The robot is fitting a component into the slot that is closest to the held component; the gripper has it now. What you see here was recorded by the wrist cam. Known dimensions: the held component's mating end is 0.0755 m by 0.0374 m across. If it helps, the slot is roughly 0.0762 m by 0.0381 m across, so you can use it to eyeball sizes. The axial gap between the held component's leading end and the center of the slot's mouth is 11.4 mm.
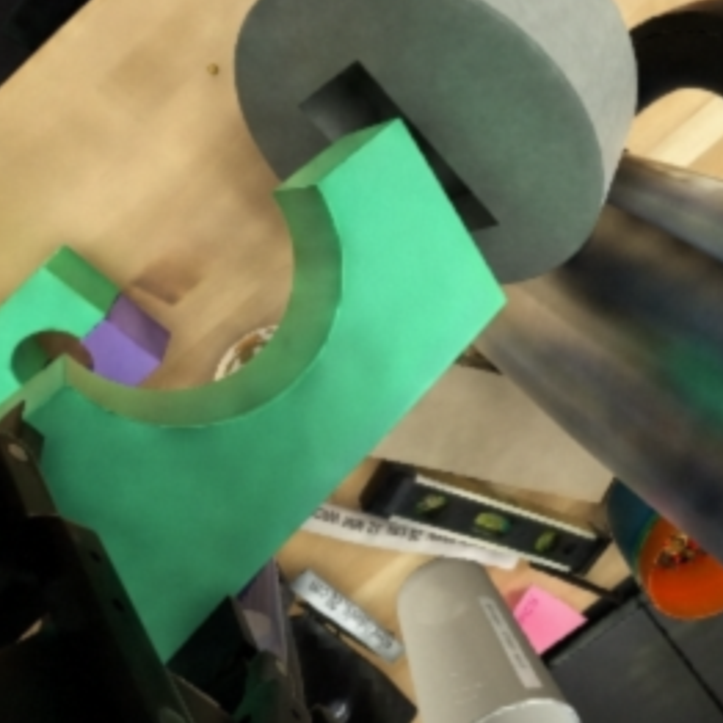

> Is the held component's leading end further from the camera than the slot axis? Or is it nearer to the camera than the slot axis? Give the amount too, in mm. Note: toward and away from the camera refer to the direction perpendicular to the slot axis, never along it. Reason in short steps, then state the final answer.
Leading end at [425, 216], slot at [398, 165]
Gap along the axis ≈ 11.4 mm
Pushed straight in, it lands at [438, 194]
Its miss has a component of 4.7 px further from the camera
Scale that way ≈ 1.75 px/mm
Offset = 4.7 / 1.75 = 2.7 mm
Final answer: 2.7 mm further
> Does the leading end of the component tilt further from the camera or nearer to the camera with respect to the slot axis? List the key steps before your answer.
If it were straight, the component would be seen about 54° from end-on
It's seen about 61° from end-on
Its tail end leans 61 - 54 = 7° further from the camera, so its leading end points nearer to the camera
Final answer: nearer
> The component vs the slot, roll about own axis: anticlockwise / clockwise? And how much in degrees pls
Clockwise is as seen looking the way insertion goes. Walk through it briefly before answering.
Across its leading end, its midline runs from [370, 125] to [473, 296]
Matched to the slot, that would run from [366, 126] to [477, 296]
So it's rolled about 3° clockwise
Final answer: 3° clockwise
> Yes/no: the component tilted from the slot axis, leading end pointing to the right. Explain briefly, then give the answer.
Leading end at [425, 216]
50 mm back along its center line: [326, 308]
If it were straight, that would be at [361, 329]
The difference has a component of 40.7 px to the left
At about 3.11 px/mm, that's 40.7 / 3.11 = 13.1 mm
Its tail end leans asin(13.1 / 50) = 15° that way, so its leading end points to the right
Final answer: yes
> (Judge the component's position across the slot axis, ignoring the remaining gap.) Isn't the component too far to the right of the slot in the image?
Yes
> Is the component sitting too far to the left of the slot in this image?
No
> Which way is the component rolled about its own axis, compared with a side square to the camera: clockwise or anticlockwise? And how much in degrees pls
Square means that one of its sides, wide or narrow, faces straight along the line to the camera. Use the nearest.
22° clockwise
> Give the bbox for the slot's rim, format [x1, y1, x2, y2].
[297, 57, 500, 243]
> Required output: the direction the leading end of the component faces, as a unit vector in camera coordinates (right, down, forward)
[0.69, -0.64, 0.34]
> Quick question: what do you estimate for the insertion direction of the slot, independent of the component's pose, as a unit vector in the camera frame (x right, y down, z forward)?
[0.46, -0.77, 0.44]
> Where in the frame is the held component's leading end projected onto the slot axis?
[384, 186]
